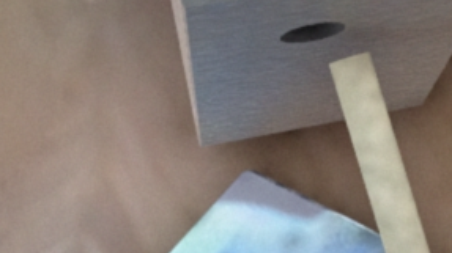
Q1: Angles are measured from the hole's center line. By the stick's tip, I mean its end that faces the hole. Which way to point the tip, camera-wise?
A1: Away from the camera.
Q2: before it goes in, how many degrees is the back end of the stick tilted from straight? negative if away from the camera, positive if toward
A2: -10°
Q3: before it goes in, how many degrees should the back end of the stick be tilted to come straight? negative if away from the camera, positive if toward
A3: +10°
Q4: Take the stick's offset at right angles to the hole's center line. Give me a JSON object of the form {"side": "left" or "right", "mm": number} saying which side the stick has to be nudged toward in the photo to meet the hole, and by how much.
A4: {"side": "left", "mm": 3}
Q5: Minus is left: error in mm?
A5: 3 mm
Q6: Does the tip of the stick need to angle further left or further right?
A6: Further right
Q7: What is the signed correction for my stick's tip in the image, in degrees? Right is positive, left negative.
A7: 5°
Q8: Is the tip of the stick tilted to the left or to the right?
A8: The tip is tilted to the left.
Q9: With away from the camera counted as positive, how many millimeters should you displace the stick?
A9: -5 mm
